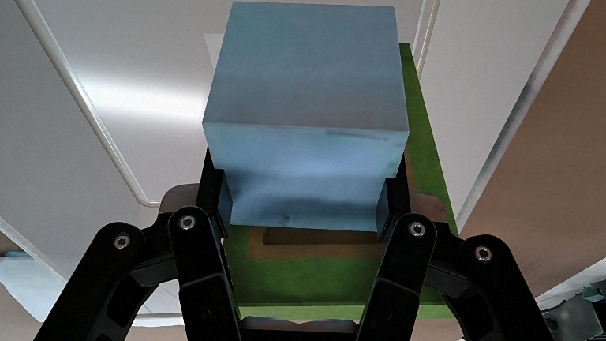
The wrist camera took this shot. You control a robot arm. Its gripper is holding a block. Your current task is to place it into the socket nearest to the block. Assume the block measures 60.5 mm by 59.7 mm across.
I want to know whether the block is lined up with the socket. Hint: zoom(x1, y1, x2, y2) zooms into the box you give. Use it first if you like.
zoom(210, 0, 550, 340)
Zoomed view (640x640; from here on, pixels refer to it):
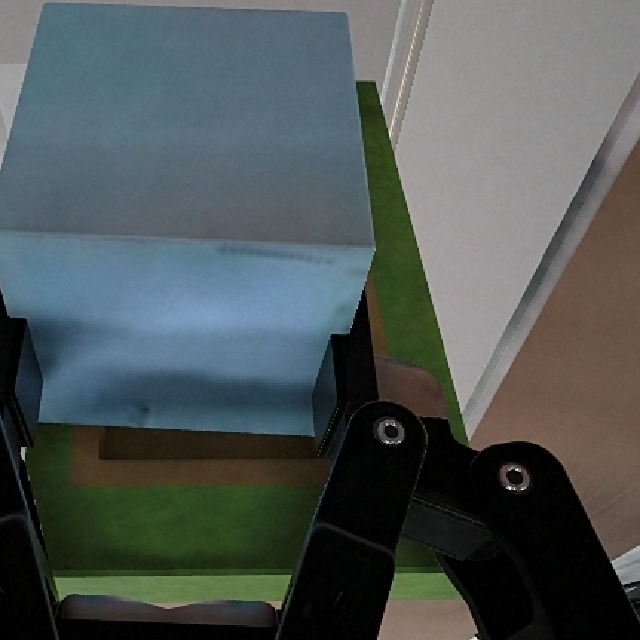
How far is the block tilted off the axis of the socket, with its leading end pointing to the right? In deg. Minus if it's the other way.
0
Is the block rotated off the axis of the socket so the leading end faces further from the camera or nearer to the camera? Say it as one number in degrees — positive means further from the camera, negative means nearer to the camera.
+1
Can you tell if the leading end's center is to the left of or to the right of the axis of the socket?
left
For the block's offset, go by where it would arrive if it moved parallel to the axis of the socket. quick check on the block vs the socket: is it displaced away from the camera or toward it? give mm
away from the camera, 2.5 mm
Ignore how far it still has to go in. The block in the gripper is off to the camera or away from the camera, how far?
Away from the camera, 2.5 mm.
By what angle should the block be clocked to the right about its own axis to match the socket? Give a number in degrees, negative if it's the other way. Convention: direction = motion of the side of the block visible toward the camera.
+4
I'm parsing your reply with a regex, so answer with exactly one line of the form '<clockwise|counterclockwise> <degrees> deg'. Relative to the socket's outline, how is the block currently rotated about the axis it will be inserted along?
clockwise 4 deg
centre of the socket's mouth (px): (232, 341)
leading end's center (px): (183, 315)
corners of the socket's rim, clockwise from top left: (109, 245), (343, 244), (382, 458), (98, 460)
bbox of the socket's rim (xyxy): [98, 244, 382, 460]
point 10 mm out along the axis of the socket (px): (235, 316)
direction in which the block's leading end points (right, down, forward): [0.00, 0.58, 0.81]
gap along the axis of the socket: 5.8 mm
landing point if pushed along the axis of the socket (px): (183, 330)
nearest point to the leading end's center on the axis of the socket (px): (234, 327)
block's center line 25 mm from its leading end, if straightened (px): (185, 243)
